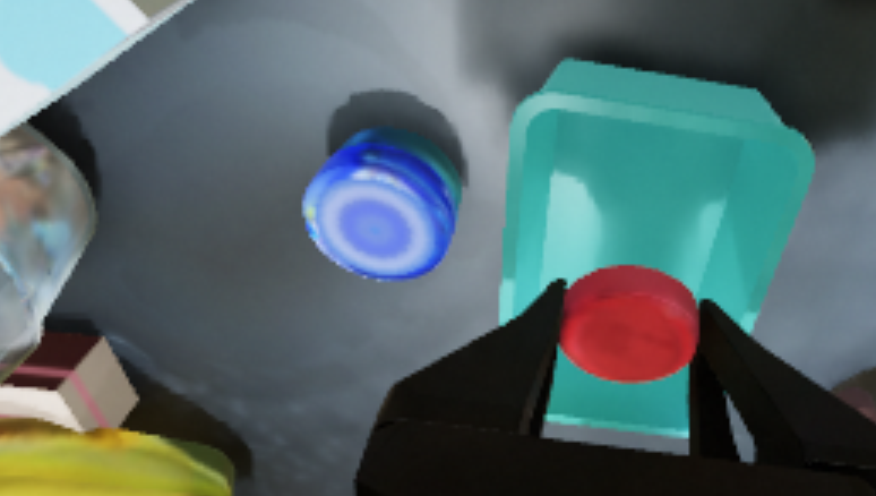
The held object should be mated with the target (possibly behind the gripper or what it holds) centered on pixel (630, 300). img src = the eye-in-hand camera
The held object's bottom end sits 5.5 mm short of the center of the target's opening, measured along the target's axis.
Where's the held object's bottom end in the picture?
[629, 313]
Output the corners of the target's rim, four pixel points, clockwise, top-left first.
[527, 103], [807, 148], [699, 432], [505, 407]
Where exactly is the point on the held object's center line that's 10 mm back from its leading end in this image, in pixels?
[627, 343]
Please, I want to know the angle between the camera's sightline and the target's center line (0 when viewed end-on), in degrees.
41 deg
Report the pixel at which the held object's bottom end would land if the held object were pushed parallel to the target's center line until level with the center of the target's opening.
[629, 298]
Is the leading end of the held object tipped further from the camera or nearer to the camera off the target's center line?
Nearer
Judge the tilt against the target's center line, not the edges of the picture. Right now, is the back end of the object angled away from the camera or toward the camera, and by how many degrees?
Away from the camera, 6 degrees
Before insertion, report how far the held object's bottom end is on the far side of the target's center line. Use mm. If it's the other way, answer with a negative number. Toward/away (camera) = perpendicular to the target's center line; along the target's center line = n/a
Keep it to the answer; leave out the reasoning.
-0.6
